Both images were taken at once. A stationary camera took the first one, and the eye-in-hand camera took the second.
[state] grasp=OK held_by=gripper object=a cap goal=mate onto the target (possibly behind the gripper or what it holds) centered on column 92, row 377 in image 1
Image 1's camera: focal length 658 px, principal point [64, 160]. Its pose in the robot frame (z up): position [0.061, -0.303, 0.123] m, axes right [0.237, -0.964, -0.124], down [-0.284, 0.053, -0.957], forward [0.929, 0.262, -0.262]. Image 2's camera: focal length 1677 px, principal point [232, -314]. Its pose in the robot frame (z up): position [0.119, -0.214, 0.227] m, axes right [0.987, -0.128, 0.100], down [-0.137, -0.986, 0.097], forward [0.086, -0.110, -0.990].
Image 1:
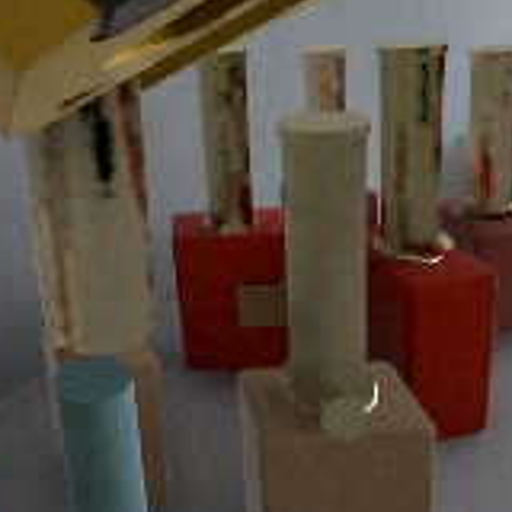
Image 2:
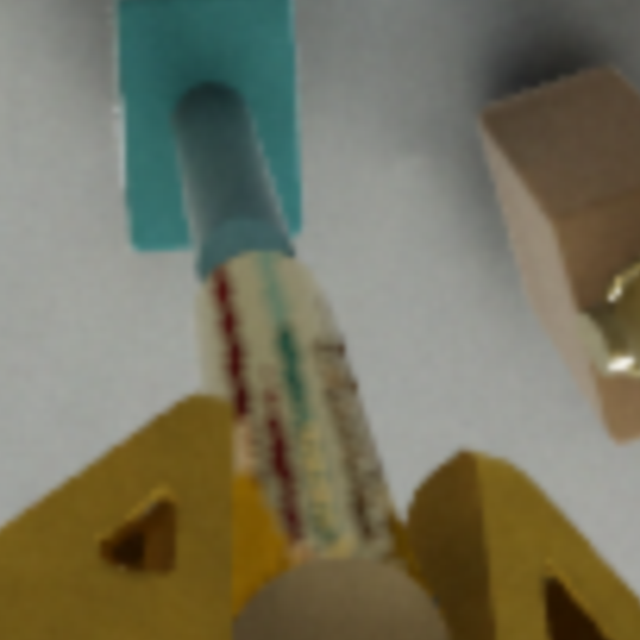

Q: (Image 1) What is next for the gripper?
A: Shift the cap 1.8 mm left. Then guide it straight on.
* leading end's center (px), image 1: [100, 323]
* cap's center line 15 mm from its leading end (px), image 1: [87, 200]
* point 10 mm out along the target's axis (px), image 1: [82, 301]
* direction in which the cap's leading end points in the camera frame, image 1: [0.11, 0.95, 0.28]
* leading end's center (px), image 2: [260, 317]
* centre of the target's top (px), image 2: [246, 265]
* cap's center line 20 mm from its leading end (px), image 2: [287, 444]
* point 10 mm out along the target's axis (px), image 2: [259, 315]
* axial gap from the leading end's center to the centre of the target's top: 7.0 mm
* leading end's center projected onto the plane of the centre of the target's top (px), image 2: [251, 282]
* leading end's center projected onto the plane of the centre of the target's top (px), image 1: [107, 377]
